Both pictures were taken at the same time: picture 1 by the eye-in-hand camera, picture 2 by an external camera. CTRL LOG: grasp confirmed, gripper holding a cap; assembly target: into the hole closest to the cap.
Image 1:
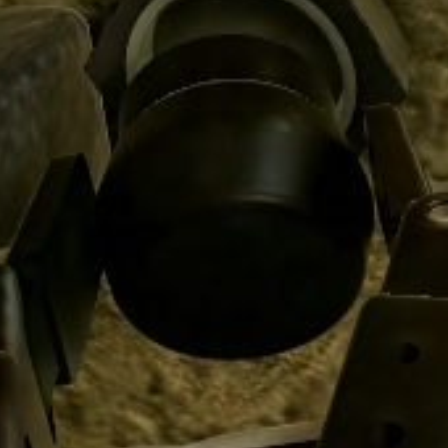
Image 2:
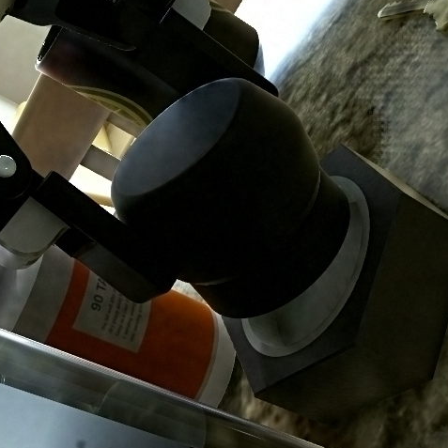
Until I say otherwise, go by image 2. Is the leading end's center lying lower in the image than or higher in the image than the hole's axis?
Higher

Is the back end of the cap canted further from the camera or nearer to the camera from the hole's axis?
Nearer

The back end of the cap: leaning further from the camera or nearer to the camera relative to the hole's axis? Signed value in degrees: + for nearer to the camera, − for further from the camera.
7

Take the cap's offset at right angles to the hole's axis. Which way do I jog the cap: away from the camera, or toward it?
away

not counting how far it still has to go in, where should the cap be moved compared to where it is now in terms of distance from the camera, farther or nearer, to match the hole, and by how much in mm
farther, 3.2 mm

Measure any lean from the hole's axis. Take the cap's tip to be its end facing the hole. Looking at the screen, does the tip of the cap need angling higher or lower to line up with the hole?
Higher

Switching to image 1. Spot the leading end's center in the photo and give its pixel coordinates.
x=227, y=121

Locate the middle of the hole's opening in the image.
x=237, y=82

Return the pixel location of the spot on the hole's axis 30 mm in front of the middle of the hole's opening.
x=205, y=156

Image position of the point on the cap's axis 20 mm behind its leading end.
x=232, y=190

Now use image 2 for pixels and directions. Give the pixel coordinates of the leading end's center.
x=273, y=245

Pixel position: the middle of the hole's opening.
x=298, y=262

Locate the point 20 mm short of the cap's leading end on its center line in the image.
x=229, y=197

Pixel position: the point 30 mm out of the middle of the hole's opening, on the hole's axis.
x=212, y=218

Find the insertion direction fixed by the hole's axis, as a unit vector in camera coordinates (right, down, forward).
[0.81, 0.43, 0.39]

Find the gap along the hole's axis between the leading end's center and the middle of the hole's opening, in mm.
11.8

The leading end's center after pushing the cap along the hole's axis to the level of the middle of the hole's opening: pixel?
x=305, y=262

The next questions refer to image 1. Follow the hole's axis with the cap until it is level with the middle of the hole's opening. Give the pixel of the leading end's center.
x=238, y=94

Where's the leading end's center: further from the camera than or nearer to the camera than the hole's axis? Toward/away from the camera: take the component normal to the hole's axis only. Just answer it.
Further

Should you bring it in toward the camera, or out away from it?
In toward the camera

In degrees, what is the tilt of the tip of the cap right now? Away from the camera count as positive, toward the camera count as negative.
-4°

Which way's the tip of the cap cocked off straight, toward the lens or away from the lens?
Toward
